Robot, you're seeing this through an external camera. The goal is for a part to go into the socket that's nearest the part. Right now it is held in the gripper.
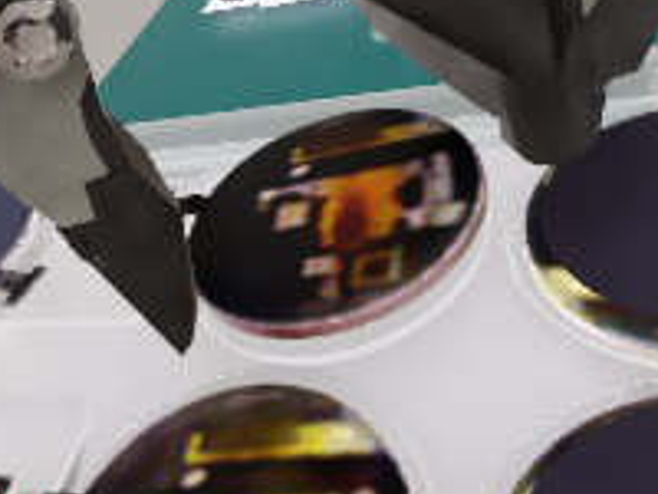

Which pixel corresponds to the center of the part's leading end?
(333,218)
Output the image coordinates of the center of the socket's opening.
(331,229)
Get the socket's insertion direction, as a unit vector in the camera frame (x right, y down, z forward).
[0.38, 0.81, 0.44]
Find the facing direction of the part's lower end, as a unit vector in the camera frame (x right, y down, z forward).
[0.40, 0.81, 0.43]
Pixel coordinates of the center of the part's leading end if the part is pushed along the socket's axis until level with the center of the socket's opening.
(347,251)
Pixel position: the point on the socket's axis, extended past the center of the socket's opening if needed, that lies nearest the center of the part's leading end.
(317,198)
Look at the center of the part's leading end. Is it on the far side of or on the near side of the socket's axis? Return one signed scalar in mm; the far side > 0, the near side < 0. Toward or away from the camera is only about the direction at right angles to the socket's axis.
-6.1
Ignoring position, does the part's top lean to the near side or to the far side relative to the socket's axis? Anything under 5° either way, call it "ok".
ok
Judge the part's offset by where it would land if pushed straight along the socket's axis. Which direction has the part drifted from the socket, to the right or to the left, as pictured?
It has drifted to the right.
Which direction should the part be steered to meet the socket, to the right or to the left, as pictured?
It should be steered to the left.
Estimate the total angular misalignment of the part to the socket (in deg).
1°
